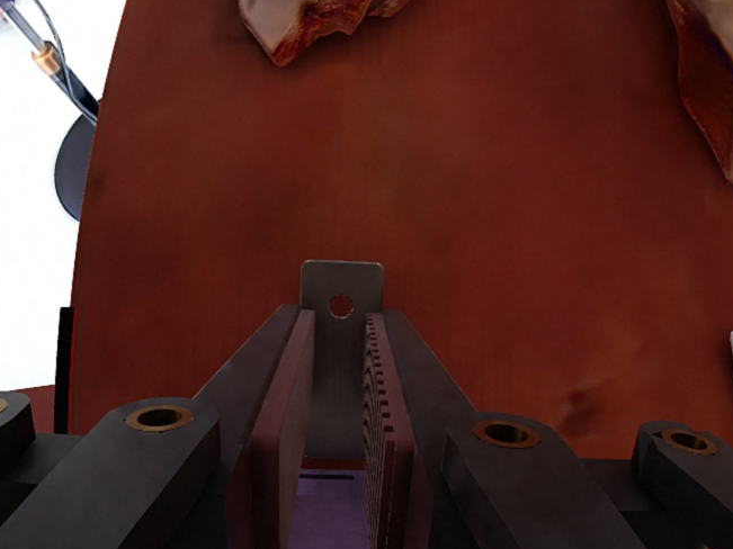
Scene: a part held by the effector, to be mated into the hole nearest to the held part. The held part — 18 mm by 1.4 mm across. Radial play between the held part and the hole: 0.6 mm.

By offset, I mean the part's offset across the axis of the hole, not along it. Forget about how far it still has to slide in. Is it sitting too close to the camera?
No

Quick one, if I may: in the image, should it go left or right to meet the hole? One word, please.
left

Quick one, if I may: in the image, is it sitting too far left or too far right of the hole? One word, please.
right

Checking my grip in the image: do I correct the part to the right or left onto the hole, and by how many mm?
Left, 5 mm

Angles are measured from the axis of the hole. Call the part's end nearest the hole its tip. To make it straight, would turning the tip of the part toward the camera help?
Yes

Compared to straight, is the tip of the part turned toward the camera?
No
